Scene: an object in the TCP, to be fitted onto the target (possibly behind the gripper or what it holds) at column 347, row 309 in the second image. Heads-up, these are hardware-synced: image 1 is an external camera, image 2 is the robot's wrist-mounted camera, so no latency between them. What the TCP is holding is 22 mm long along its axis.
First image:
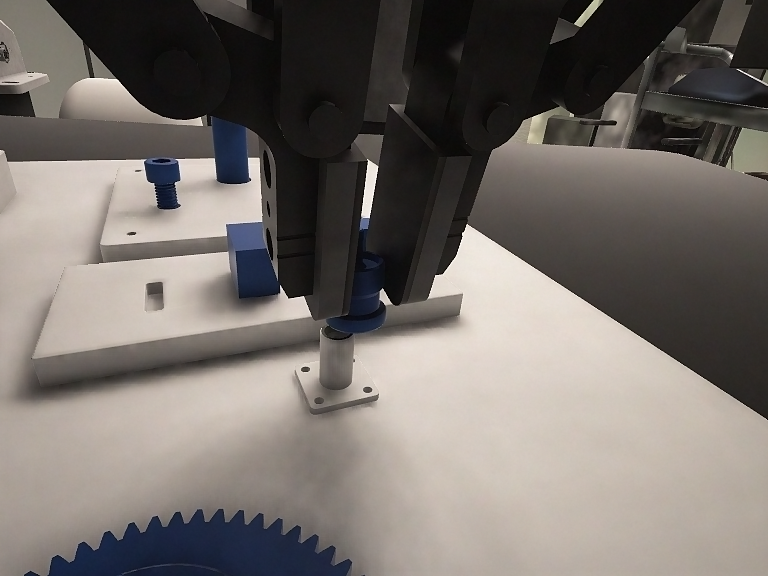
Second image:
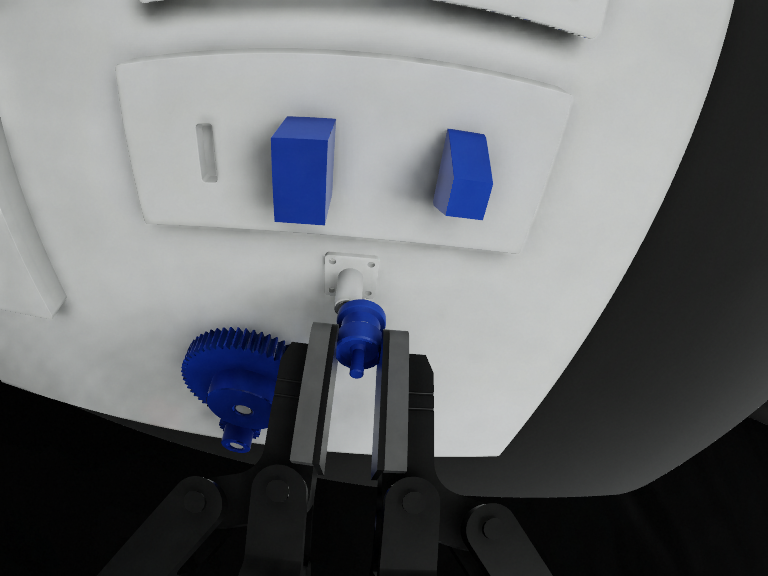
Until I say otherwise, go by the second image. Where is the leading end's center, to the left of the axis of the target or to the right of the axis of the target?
Right
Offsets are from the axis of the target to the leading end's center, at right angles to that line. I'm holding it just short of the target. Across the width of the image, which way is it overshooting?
To the right.
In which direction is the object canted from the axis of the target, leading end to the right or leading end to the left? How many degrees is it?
Right, 1 degree
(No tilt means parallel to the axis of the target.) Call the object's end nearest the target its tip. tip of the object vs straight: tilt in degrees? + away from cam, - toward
+5°
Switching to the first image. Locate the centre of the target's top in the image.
[337, 330]
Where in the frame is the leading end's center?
[355, 319]
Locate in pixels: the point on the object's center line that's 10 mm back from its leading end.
[355, 280]
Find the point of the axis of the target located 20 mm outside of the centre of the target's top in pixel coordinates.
[340, 254]
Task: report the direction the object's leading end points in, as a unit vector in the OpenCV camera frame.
[-0.02, 0.91, 0.41]
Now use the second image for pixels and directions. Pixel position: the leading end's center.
[361, 317]
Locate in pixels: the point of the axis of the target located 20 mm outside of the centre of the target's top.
[342, 362]
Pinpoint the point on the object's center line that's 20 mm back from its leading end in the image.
[357, 367]
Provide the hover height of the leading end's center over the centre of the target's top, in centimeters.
0.26 cm
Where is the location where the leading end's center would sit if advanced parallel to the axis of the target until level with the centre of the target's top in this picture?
[362, 311]
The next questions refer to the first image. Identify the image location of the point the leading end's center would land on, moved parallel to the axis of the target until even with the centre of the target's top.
[355, 328]
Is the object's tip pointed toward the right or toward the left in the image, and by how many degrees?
Toward the right, 3°
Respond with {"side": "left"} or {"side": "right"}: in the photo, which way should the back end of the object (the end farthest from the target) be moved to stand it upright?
{"side": "right"}
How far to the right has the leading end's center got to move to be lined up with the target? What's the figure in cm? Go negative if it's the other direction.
-0.42
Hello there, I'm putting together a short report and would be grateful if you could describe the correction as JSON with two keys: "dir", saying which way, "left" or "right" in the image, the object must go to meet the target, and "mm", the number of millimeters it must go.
{"dir": "left", "mm": 4.2}
